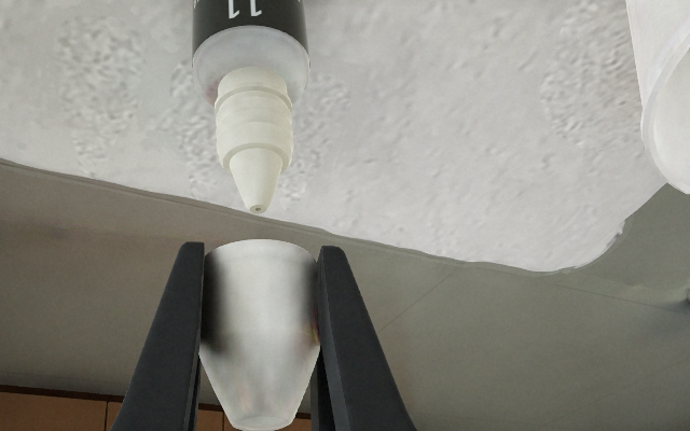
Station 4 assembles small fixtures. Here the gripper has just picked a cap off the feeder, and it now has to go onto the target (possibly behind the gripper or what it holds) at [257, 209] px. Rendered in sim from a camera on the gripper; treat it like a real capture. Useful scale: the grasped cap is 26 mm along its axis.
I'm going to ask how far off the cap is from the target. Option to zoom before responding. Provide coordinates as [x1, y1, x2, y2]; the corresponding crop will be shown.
[110, 130, 400, 420]
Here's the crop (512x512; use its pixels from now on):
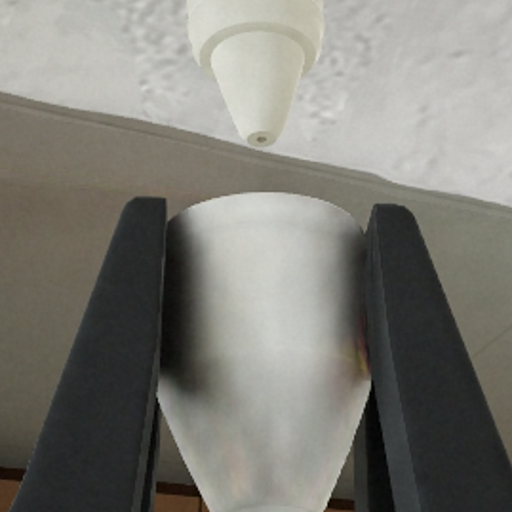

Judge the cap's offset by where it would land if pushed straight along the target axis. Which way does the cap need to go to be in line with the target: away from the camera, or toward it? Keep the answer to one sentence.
It needs to go toward the camera.

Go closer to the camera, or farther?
Closer.

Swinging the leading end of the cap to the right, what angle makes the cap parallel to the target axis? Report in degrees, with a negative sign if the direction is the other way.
1
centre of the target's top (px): (261, 139)
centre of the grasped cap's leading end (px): (260, 243)
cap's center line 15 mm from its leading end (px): (265, 396)
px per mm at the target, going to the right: 10.6
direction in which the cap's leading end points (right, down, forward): [-0.08, -0.85, 0.52]
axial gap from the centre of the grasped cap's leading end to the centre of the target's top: 10 mm
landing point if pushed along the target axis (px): (259, 152)
